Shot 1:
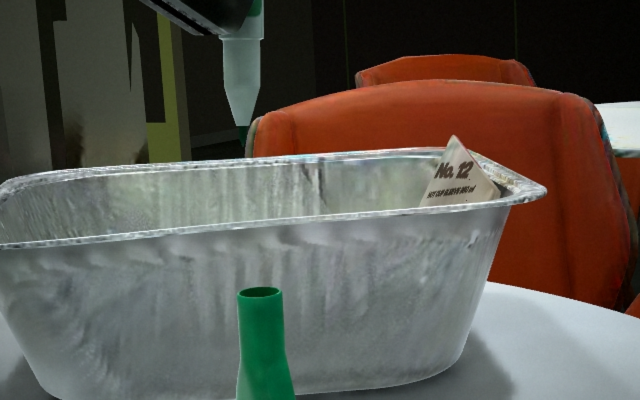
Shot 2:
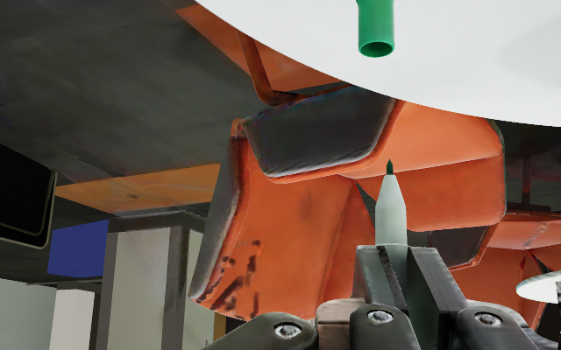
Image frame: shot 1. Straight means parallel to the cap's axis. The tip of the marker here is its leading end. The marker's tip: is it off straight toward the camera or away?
Toward, by 2°.
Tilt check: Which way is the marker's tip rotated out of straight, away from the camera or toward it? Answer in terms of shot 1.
The tip is rotated 2° toward the camera.
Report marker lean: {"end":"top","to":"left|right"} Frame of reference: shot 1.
{"end":"top","to":"right"}
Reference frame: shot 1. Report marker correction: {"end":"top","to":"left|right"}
{"end":"top","to":"left"}
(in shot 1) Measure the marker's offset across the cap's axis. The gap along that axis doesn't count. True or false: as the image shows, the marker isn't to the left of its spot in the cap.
False
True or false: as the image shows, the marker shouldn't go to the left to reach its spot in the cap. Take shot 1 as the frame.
True
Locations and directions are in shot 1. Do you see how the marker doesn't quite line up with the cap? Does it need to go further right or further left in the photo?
It needs to go further right.
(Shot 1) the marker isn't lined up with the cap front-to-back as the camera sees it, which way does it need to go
forward, toward the camera
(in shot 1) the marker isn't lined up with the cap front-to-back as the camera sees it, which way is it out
back, away from the camera
